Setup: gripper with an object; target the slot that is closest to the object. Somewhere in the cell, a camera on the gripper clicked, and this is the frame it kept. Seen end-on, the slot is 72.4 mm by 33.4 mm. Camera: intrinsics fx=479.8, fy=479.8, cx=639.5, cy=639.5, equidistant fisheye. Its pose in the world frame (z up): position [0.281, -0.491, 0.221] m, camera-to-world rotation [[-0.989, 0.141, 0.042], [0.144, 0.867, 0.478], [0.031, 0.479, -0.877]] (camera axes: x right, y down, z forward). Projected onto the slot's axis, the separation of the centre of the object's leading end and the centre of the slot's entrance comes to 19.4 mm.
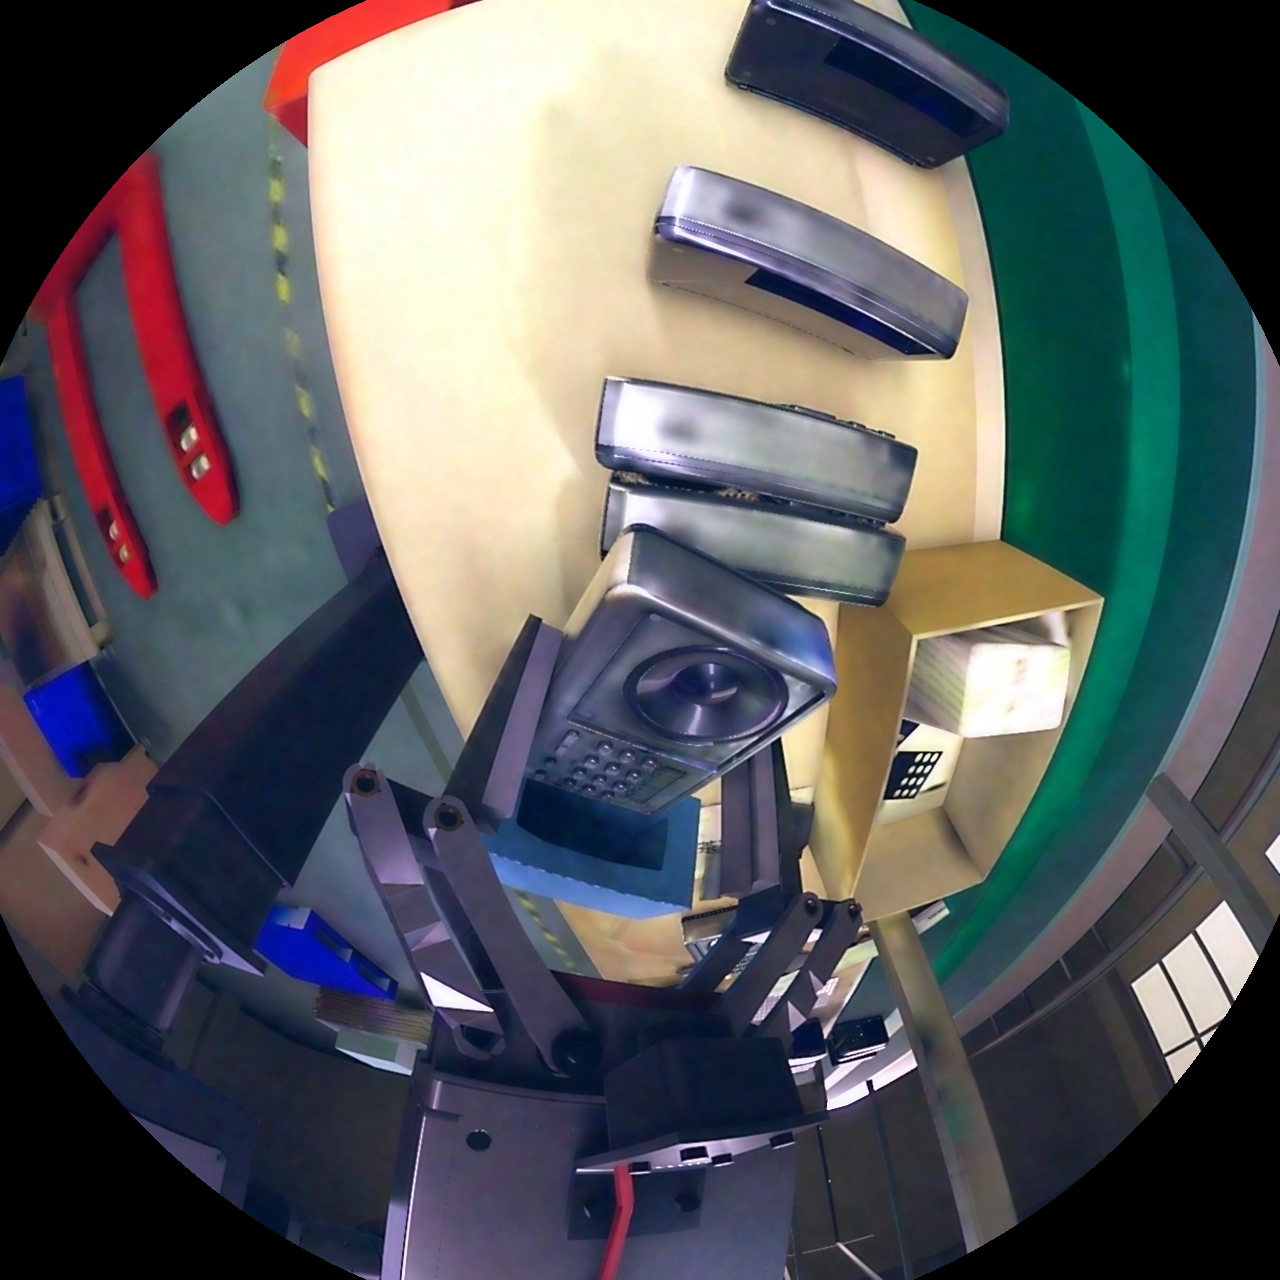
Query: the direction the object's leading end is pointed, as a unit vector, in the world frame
[0.56, 0.76, -0.34]
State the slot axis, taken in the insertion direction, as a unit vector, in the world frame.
[0.58, 0.74, -0.34]
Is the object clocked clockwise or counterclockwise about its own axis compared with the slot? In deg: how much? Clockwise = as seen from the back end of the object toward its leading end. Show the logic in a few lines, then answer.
Across its leading end, its midline runs from (513, 742) to (651, 789)
Matched to the slot, that would run from (514, 740) to (651, 791)
So it's rolled about 2° counterclockwise
=> counterclockwise, 2°
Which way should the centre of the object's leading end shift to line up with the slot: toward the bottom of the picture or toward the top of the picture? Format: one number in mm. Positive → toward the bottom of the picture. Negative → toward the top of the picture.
+16.0
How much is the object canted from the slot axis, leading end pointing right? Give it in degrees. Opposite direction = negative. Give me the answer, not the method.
+1
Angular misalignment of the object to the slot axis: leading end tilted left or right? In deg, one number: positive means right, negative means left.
+1
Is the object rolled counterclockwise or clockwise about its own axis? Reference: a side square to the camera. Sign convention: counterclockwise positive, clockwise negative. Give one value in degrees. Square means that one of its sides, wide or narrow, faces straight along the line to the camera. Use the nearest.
+30
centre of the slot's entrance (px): (597, 822)
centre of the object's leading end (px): (585, 768)
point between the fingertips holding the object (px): (652, 668)
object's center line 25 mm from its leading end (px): (609, 743)
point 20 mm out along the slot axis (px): (617, 809)
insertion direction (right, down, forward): [-0.48, 0.56, 0.68]
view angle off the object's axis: 31°
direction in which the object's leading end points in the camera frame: [-0.45, 0.58, 0.68]
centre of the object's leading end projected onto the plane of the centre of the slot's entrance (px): (568, 782)
